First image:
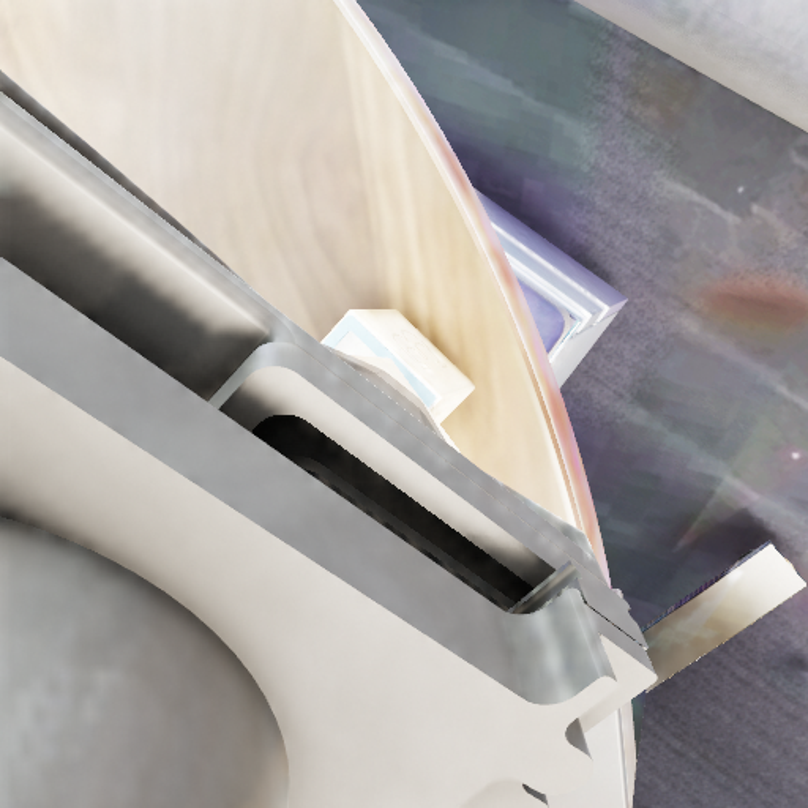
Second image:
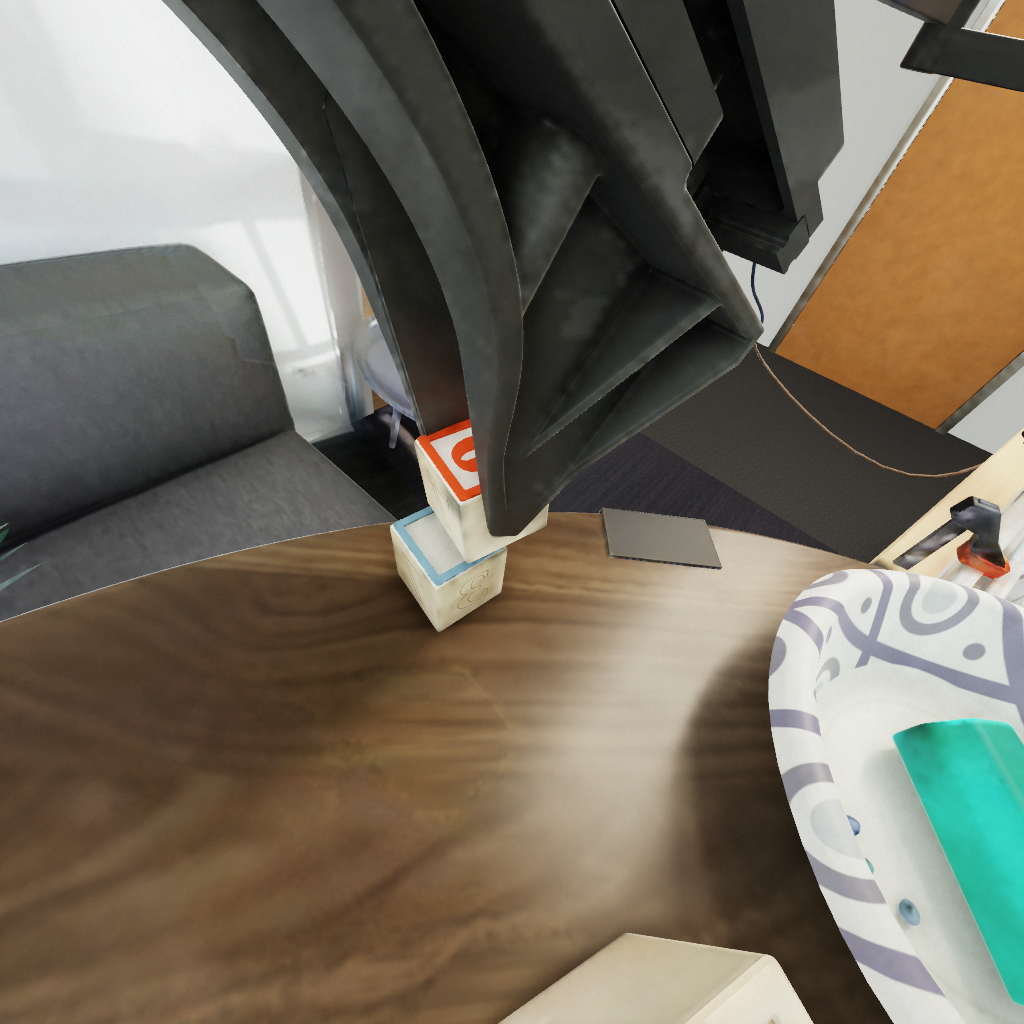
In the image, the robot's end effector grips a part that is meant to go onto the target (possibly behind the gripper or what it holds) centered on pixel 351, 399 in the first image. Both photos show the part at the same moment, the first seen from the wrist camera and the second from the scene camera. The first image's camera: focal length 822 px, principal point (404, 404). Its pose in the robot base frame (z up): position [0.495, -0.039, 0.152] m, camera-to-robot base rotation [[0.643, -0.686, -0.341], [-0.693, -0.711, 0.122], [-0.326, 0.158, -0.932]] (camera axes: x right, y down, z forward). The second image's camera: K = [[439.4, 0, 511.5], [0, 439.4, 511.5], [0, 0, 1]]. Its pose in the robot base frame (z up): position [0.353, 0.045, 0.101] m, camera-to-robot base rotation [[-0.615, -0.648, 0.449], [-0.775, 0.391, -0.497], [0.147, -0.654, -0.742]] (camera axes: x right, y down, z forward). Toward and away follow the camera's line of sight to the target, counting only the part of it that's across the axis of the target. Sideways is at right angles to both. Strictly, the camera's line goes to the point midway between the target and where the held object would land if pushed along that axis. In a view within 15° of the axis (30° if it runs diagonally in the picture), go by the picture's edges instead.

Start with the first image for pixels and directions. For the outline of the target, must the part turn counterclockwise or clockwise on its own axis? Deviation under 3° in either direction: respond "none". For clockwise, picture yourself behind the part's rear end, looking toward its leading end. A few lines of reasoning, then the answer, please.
Across its leading end, its midline runs from (341, 397) to (422, 508)
Matched to the target, that would run from (336, 401) to (427, 504)
So it's rolled about 6° clockwise
So: counterclockwise
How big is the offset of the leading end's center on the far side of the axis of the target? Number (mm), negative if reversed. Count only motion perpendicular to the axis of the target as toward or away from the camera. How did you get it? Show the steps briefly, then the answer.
The first image: leading end at (381, 452), target at (351, 399)
The second image: leading end at (486, 514), target at (449, 534)
Let g be the gap along the axis, d the offset away from the first image's camera, and s the offset downward in the first image
s ≈ 13.3 mm
In the first image it looks -1.7 mm out along the axis: 0.41 g + 0.91 d - 0.08 s = -1.7
In the second image it looks 7.5 mm out along the axis: 0.62 g - 0.75 d + 0.23 s = 7.5
Solving: g = 4.1 mm, d = -2.5 mm
So: -2.5
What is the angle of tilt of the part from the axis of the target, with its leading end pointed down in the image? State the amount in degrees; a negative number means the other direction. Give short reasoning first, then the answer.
Leading end at (381, 452)
10 mm back along its center line: (362, 457)
If it were straight, that would be at (364, 462)
The difference has a component of 5.3 px up in the image
At about 4.86 px/mm, that's 5.3 / 4.86 = 1.1 mm
Its rear end leans asin(1.1 / 10) = 6° that way, so its leading end points down in the image
So: 6
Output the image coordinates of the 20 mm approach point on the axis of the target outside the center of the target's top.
(313, 414)
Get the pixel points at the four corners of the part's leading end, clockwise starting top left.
(296, 437), (389, 355), (474, 468), (373, 546)
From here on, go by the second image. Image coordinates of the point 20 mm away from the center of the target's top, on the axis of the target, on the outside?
(451, 493)
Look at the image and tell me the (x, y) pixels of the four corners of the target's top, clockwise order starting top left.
(389, 522), (459, 491), (508, 546), (436, 585)
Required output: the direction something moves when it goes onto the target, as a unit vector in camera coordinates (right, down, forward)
[-0.15, 0.65, 0.74]
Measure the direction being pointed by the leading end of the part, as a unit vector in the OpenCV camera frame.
[-0.04, 0.64, 0.77]
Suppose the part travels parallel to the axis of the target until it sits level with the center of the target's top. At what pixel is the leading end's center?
(485, 522)
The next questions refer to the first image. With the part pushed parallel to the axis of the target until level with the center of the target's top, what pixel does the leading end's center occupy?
(387, 448)
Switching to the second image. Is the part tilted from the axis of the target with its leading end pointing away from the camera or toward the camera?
away
